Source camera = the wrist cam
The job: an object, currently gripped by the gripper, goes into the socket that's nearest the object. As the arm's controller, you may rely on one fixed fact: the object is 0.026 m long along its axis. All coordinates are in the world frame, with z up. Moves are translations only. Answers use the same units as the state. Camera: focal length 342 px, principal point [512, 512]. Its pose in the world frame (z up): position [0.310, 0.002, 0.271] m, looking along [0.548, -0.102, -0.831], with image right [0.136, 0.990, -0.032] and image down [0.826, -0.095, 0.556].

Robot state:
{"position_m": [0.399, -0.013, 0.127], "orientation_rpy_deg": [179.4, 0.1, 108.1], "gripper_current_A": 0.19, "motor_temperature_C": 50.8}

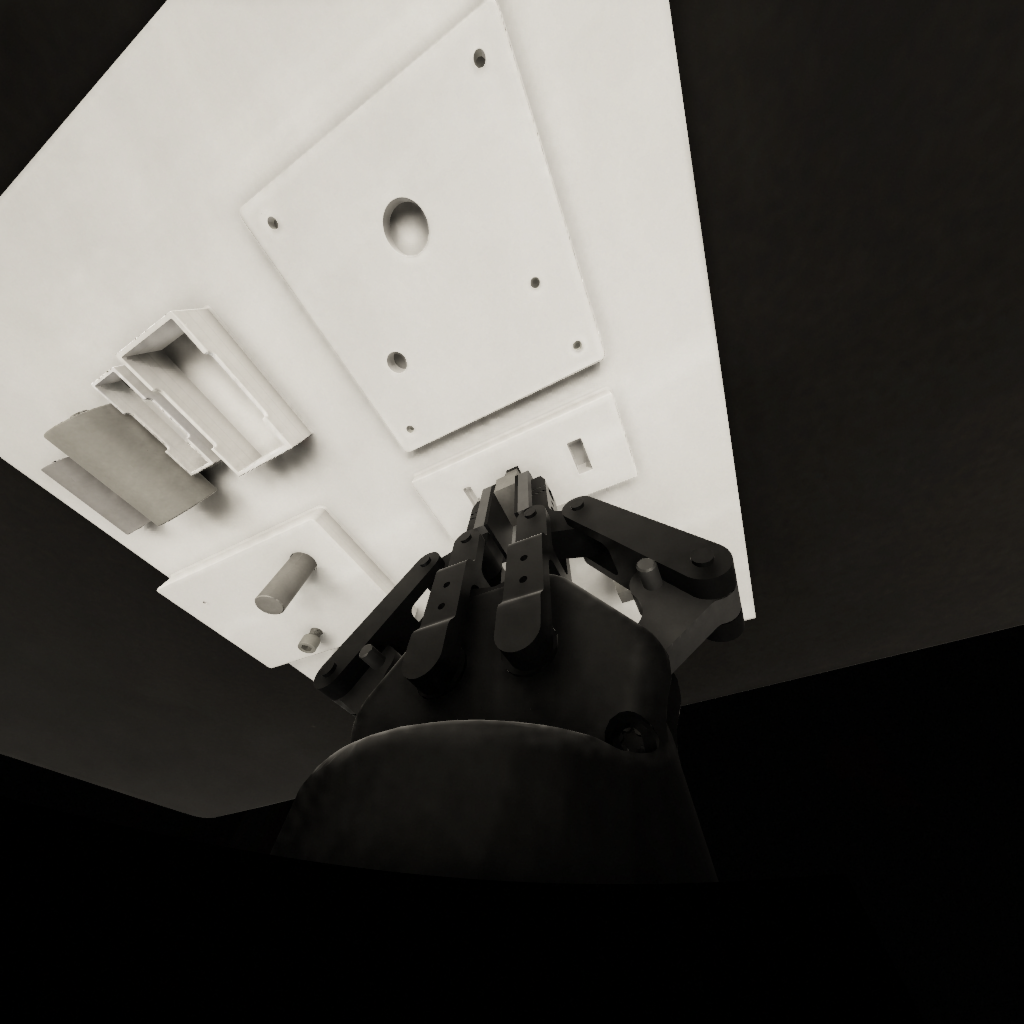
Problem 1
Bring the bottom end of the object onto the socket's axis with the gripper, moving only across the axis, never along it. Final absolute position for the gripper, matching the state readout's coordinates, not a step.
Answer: [0.399, -0.013, 0.127]
